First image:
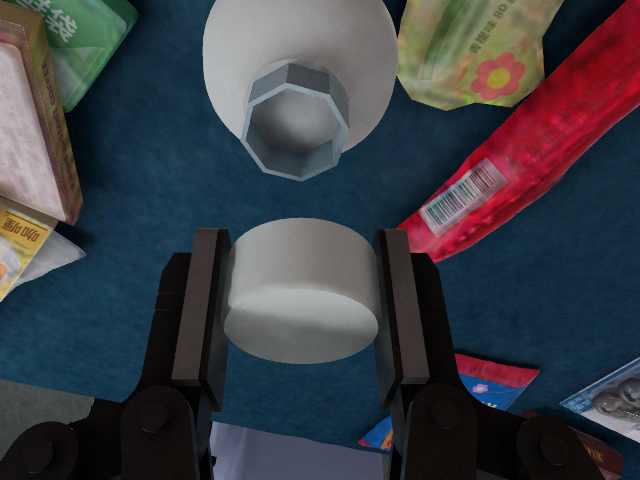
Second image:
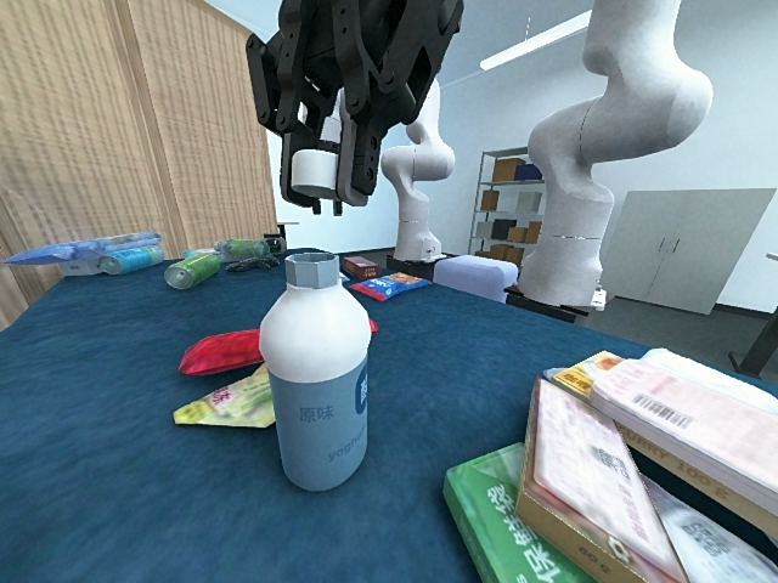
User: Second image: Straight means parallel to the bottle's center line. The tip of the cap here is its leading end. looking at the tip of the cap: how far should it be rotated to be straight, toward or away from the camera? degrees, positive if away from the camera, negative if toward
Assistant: +8.3°
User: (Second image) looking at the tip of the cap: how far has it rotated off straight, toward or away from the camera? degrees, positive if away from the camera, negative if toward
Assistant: -8.3°
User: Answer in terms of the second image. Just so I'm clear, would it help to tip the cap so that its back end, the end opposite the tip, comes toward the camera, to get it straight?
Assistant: Yes
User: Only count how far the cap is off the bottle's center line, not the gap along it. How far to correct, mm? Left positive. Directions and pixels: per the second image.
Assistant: 8.6 mm
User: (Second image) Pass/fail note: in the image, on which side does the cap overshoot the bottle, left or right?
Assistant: Right
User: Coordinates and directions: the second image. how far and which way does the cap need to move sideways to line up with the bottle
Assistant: 8.6 mm left
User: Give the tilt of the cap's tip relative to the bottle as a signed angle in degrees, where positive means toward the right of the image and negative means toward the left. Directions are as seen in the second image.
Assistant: -6.8°
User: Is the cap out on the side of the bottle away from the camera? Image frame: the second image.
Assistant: Yes
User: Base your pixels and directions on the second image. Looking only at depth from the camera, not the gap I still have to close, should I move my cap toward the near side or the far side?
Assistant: Toward the near side.
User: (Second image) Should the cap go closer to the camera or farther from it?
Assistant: Closer
